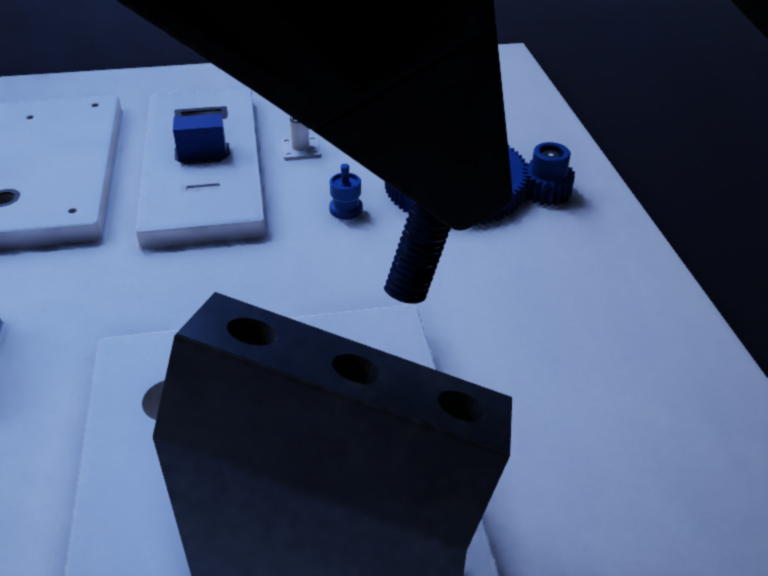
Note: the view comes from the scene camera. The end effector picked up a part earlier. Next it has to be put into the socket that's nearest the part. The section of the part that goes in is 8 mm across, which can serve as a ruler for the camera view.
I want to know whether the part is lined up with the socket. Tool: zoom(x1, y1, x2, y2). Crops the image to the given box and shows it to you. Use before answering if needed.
zoom(250, 210, 540, 500)
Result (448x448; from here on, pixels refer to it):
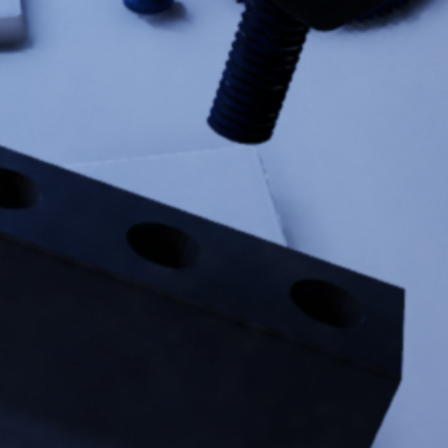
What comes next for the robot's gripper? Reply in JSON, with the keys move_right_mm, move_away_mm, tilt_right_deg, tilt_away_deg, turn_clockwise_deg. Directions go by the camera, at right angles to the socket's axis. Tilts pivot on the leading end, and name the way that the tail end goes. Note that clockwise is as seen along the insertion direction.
{"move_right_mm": -4.1, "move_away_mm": 1.2, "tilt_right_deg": 0, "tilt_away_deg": 3, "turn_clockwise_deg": 0}
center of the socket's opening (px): (164, 244)
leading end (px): (239, 128)
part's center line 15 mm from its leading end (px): (276, 17)
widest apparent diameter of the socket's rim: 79 px
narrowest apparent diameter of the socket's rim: 40 px
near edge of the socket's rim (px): (157, 264)
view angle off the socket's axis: 59.5 degrees
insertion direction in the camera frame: [-0.29, 0.86, 0.41]
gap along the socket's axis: 19.4 mm
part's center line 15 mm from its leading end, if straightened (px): (278, 16)
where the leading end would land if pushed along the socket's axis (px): (193, 260)
